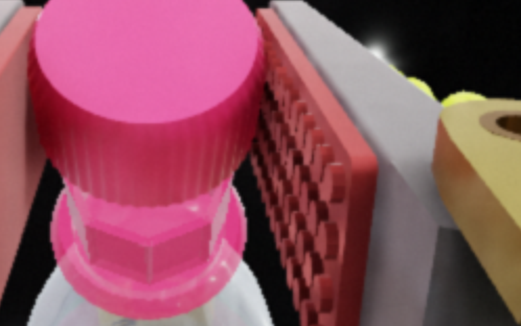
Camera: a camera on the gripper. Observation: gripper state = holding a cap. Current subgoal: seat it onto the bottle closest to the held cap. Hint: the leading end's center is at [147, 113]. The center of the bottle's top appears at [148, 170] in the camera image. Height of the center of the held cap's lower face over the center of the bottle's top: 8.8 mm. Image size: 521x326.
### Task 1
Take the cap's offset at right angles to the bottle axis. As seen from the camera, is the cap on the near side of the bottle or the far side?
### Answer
far
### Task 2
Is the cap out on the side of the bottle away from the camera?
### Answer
Yes
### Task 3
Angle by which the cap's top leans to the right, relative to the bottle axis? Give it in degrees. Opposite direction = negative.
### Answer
0.5
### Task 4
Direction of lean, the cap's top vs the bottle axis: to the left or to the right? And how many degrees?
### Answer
right, 0.5°
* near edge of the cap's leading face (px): [148, 208]
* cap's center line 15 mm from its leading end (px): [146, 40]
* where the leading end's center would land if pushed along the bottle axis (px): [147, 149]
